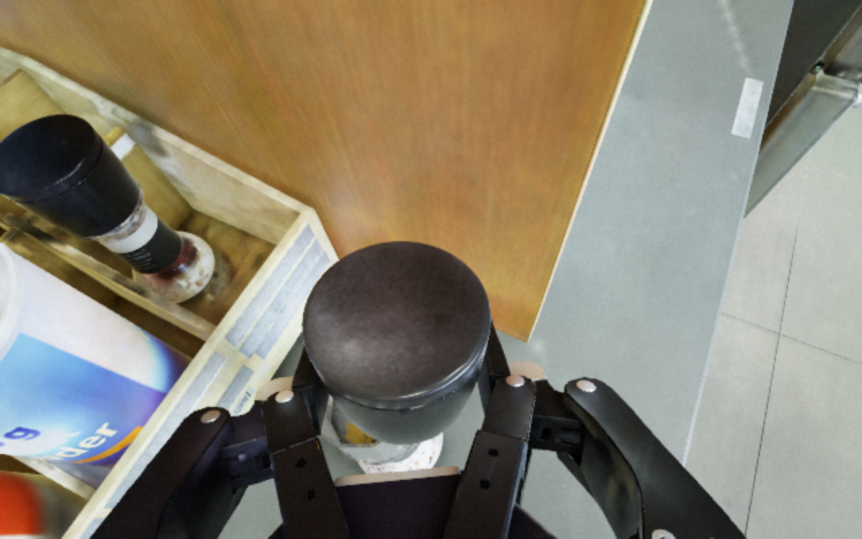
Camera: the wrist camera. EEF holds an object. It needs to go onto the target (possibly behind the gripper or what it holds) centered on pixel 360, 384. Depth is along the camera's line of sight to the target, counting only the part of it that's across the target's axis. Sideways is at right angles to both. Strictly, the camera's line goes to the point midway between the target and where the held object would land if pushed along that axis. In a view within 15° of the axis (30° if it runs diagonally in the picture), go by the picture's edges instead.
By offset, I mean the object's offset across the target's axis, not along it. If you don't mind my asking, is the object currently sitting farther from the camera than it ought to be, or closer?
closer
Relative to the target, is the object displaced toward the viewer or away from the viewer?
Toward the viewer
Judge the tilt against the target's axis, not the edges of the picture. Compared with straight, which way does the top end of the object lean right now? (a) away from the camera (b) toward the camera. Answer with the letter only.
a
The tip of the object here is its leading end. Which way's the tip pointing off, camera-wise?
Toward the camera.
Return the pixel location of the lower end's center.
(405, 379)
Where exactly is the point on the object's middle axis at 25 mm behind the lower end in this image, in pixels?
(401, 348)
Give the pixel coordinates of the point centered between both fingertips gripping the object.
(403, 332)
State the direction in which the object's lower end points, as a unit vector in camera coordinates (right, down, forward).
[0.02, 0.62, 0.78]
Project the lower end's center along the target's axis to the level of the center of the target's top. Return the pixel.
(407, 384)
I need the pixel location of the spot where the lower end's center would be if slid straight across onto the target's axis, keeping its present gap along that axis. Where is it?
(356, 380)
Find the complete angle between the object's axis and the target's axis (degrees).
11
